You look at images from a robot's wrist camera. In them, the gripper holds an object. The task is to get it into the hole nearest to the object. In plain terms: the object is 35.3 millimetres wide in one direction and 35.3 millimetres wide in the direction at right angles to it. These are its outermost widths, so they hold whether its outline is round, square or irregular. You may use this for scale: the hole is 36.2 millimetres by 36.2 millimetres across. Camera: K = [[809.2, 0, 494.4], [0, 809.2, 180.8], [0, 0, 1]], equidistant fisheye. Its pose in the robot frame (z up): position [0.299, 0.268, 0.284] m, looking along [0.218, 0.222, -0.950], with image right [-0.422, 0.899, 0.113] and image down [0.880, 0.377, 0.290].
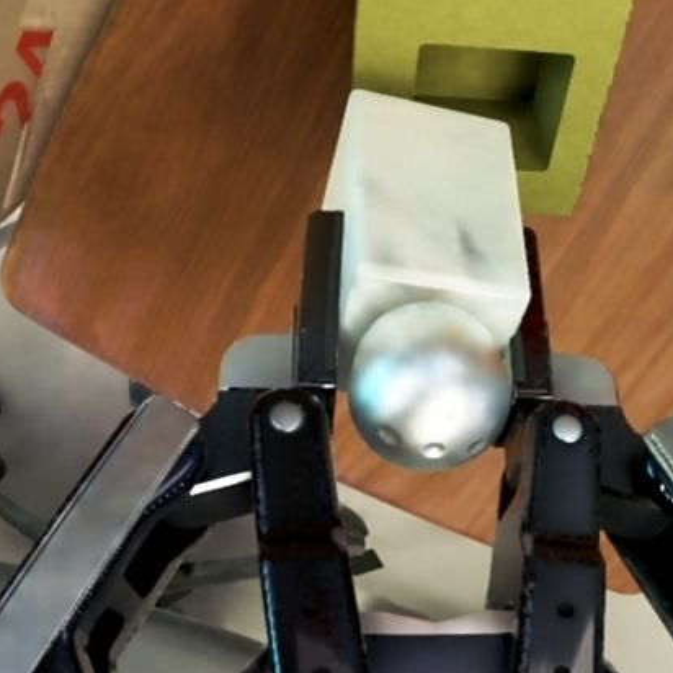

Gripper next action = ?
Swing the object's back end 2° to the left and 11° further from the camera, pivoting on its leading end. Roll it 11° anticlockwise, as seen from its back end. Shift the object 19 mm to the right and 2 mm nearer to the camera. Then push it straight in.
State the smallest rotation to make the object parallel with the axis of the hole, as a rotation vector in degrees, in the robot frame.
[-3, 11, -1]
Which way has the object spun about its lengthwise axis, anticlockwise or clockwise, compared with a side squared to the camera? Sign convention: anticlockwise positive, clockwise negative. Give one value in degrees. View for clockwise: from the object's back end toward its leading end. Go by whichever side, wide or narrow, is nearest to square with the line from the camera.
-18
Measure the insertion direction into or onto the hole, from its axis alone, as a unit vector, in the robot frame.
[-0.39, -0.17, -0.90]
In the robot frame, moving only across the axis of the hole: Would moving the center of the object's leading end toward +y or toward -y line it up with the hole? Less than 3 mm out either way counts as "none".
+y
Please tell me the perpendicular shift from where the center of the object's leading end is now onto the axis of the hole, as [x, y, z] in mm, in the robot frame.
[-10.3, 15.6, 1.5]
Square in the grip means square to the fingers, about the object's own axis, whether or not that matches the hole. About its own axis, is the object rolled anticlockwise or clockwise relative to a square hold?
clockwise
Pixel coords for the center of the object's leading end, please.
(411, 173)
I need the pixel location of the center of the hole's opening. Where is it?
(487, 111)
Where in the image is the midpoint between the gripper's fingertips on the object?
(416, 247)
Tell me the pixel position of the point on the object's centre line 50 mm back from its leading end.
(422, 321)
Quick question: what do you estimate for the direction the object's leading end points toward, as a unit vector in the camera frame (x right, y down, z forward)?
[-0.12, -0.52, 0.85]
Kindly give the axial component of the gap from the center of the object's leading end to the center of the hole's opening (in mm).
18 mm
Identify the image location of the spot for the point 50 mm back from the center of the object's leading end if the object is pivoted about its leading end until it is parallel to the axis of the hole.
(416, 358)
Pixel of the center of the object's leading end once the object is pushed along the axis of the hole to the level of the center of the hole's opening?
(410, 123)
